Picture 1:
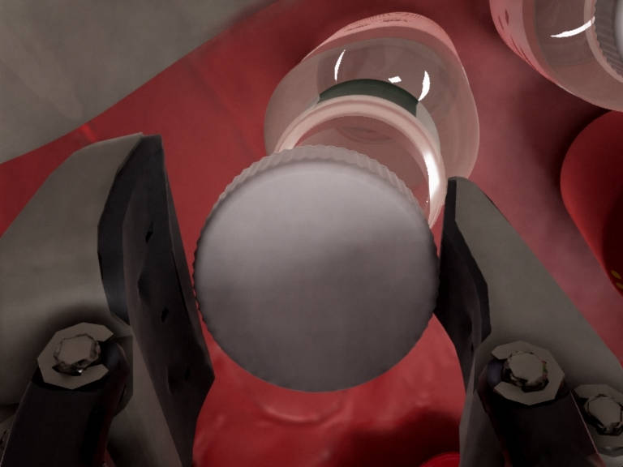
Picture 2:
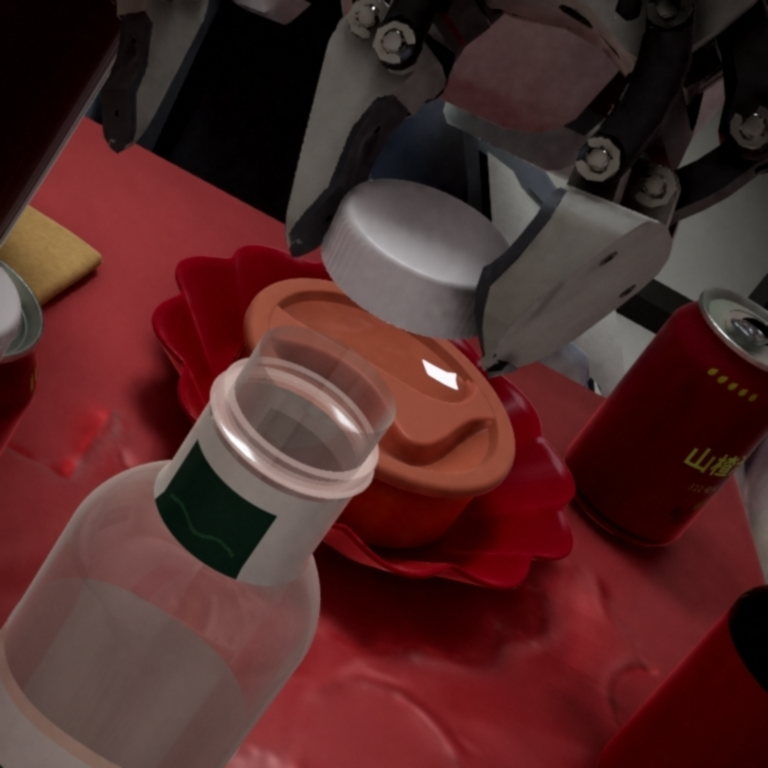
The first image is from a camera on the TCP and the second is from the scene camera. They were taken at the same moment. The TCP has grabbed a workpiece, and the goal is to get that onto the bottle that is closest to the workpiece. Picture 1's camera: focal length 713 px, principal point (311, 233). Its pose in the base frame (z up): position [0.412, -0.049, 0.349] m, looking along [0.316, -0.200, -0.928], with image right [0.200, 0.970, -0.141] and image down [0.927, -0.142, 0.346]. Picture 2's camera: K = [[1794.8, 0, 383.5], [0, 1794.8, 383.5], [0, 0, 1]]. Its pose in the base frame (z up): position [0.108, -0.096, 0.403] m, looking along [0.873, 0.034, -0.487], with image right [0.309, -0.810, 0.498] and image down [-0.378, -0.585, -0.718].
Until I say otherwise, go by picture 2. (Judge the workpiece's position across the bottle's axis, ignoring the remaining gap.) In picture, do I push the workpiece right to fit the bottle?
No
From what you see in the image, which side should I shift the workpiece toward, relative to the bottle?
The left
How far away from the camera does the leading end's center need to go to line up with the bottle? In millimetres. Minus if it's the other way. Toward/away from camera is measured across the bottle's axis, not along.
+0.9
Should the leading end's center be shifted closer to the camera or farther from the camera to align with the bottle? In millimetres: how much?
farther, 0.9 mm
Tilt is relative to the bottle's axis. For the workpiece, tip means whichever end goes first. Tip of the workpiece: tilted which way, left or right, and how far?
8° to the right
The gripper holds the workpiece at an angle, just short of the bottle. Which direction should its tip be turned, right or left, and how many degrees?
Left, 8 degrees
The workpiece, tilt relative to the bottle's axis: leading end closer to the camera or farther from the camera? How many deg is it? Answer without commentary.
farther, 4°
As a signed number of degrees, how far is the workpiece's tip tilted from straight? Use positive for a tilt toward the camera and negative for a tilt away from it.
-4°
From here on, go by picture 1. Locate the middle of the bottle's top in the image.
(354, 189)
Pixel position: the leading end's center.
(317, 259)
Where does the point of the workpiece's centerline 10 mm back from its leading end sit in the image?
(315, 276)
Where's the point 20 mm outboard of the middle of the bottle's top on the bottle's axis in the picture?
(346, 216)
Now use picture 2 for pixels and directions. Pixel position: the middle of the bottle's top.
(302, 416)
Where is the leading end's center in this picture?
(409, 280)
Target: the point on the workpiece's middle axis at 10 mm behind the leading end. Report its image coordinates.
(427, 243)
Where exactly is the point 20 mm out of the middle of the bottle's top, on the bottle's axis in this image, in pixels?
(345, 353)
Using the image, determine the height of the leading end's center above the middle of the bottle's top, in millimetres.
44.2 mm
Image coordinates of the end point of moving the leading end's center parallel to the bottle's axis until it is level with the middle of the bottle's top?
(311, 425)
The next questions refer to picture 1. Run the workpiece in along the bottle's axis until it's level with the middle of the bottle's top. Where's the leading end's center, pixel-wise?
(342, 188)
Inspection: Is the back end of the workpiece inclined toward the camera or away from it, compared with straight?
The back end is inclined 7° toward the camera.
